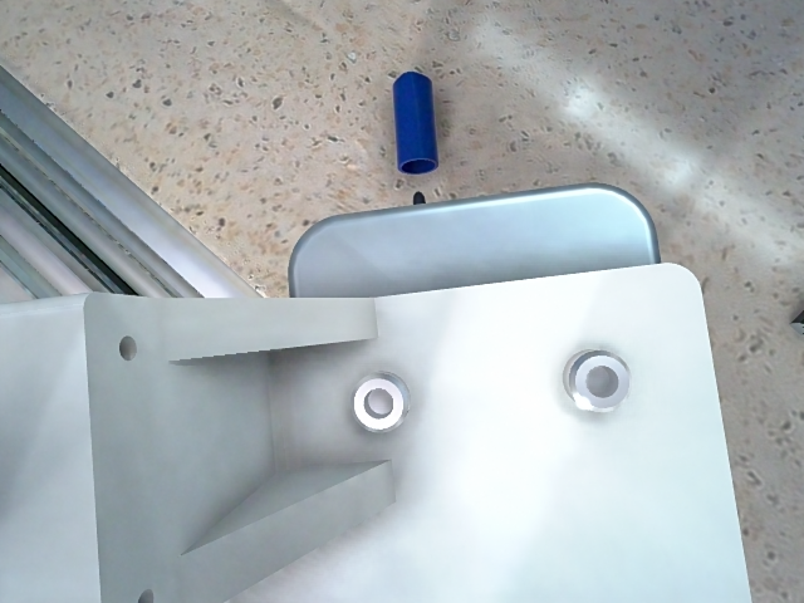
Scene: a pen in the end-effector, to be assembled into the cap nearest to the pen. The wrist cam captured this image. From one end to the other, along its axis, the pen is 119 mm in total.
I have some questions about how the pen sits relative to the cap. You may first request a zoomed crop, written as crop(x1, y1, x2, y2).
crop(350, 70, 480, 200)
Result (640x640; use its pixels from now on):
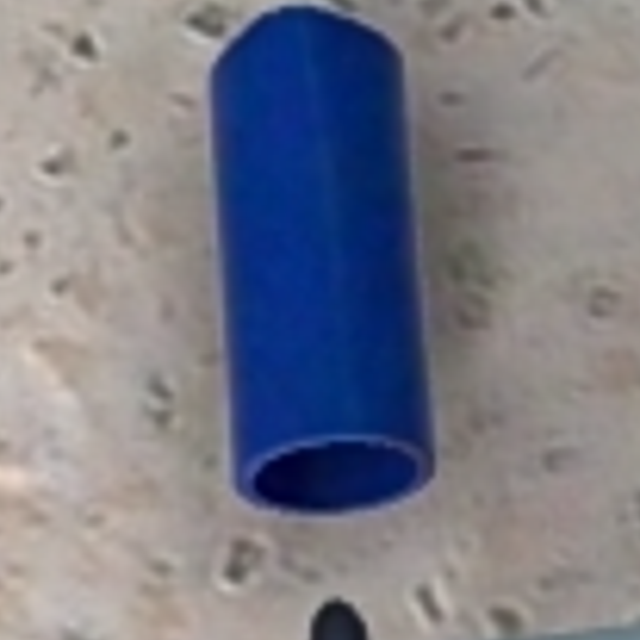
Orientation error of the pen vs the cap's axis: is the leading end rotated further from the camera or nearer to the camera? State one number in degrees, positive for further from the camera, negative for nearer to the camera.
-4
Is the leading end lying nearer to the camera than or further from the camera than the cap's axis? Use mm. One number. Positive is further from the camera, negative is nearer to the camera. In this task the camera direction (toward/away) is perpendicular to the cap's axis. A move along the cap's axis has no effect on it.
-8.2
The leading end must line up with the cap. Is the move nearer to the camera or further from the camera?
Further
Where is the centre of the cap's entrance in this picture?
(335, 477)
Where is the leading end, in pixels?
(334, 599)
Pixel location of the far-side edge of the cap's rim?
(337, 509)
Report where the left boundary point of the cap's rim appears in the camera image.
(251, 484)
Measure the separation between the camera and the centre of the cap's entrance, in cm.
17.5 cm
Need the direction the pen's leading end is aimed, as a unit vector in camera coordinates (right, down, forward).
[-0.09, -0.99, 0.04]
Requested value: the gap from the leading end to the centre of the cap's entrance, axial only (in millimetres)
12.3
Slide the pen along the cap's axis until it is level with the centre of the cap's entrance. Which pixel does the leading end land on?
(322, 432)
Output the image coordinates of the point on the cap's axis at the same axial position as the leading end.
(346, 636)
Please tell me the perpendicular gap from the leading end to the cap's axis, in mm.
8.2
